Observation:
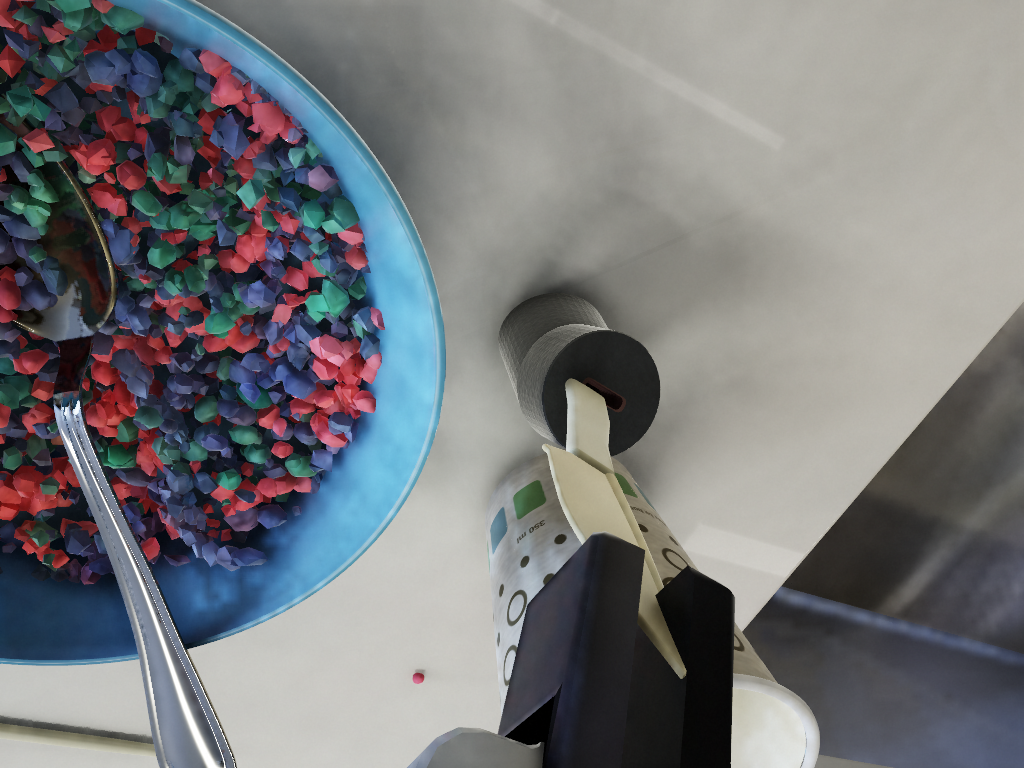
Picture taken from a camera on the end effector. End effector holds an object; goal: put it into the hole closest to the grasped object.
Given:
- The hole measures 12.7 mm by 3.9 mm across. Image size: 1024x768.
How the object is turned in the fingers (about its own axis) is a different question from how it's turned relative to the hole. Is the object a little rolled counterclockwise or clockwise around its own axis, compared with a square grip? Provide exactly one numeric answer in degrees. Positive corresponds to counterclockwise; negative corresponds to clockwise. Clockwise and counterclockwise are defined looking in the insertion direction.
-5
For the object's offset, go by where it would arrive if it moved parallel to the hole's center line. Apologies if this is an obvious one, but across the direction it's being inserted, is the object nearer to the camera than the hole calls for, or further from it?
nearer
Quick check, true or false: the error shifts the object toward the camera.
True
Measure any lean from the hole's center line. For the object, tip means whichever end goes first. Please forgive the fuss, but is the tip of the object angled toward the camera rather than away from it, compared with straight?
No
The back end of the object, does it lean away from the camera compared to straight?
No
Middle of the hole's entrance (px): (603, 395)
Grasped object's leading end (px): (584, 390)
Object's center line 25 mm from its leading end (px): (590, 410)
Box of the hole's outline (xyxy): [584, 380, 622, 409]
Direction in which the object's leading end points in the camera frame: [0.03, -0.18, 0.98]
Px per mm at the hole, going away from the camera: 3.2
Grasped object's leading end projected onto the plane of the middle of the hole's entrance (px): (582, 390)
